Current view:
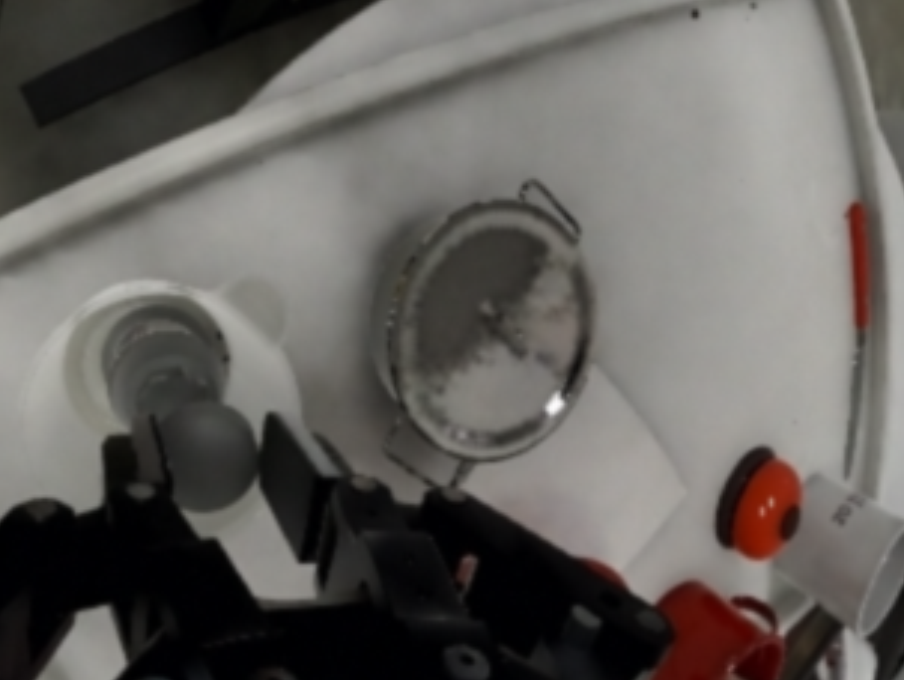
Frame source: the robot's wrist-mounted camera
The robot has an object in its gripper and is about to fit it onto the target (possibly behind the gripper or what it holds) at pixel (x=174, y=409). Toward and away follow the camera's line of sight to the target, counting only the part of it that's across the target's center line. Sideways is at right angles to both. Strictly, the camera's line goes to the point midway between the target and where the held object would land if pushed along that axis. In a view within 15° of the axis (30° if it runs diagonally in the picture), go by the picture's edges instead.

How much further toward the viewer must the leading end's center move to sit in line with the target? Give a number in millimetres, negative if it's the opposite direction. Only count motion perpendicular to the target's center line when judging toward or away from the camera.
6.0
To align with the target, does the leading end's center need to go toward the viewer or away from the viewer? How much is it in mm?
6.0 mm toward
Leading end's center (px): (202, 453)
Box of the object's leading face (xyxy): [146, 401, 255, 501]
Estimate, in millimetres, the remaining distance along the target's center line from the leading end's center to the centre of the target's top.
Can't tell exactly from this far: about 10 to 31 mm. A closer look would settle it.
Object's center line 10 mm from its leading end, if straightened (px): (207, 467)
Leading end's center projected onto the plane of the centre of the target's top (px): (190, 424)
